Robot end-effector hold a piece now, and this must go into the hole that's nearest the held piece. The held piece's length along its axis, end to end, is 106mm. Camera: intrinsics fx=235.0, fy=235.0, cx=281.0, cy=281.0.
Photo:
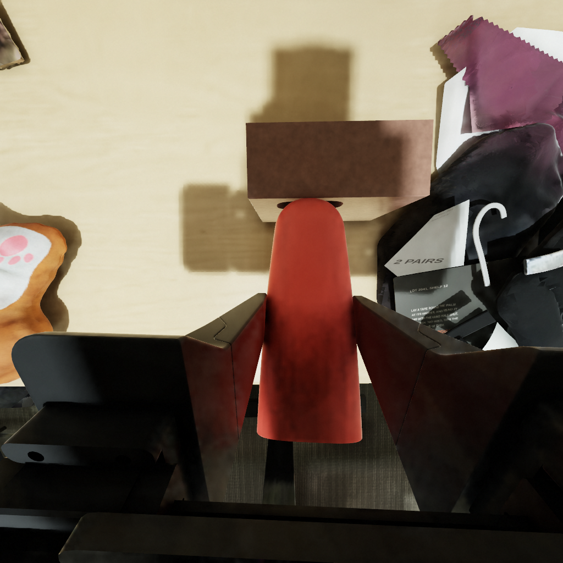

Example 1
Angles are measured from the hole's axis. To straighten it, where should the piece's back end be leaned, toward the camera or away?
It should be leaned away from the camera.

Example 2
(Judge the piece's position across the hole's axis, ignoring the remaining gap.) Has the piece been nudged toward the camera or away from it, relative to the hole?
Toward it

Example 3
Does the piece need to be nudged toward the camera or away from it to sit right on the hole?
Away from it
